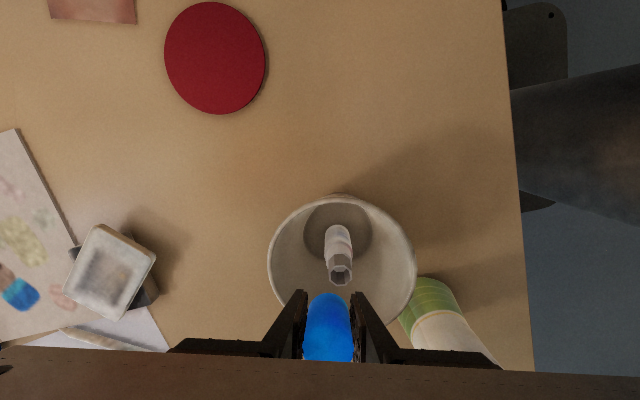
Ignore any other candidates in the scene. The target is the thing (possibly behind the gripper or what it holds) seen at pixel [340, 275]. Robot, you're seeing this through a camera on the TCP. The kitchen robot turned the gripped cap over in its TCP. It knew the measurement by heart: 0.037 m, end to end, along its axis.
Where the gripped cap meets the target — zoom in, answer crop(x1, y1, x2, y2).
crop(250, 190, 460, 400)
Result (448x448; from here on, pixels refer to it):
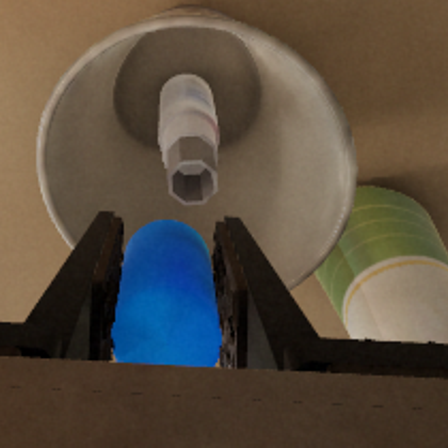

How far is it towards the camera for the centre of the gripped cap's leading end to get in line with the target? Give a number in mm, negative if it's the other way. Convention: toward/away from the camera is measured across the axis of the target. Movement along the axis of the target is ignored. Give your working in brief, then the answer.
Leading end at (166, 261), target at (192, 183)
Gap along the axis ≈ 47.4 mm
Pushed straight on, it lands at (167, 174)
Its miss has a component of 9.4 px towards the camera
Scale that way ≈ 2.52 px/mm
Offset = 9.4 / 2.52 = 3.7 mm
Final answer: -3.7

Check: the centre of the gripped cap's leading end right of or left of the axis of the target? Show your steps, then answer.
Leading end at (166, 261), target at (192, 183)
Gap along the axis ≈ 47.4 mm
Pushed straight on, it lands at (167, 174)
Its miss has a component of 25.4 px left
Scale that way ≈ 2.8 px/mm
Offset = 25.4 / 2.8 = 9.1 mm
Final answer: Left

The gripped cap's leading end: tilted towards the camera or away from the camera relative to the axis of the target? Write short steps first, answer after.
Leading end at (166, 261)
30 mm back along its center line: (166, 324)
If it were straight, that would be at (166, 346)
The difference has a component of 21.1 px towards the camera
At about 3.65 px/mm, that's 21.1 / 3.65 = 5.8 mm
Its tail end leans asin(5.8 / 30) = 11° that way, so its leading end points away from the camera
Final answer: Away
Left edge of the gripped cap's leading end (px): (123, 262)
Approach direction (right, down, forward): [0.03, -0.25, 0.97]
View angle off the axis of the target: 30 degrees
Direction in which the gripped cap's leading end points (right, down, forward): [0.03, -0.06, 1.00]
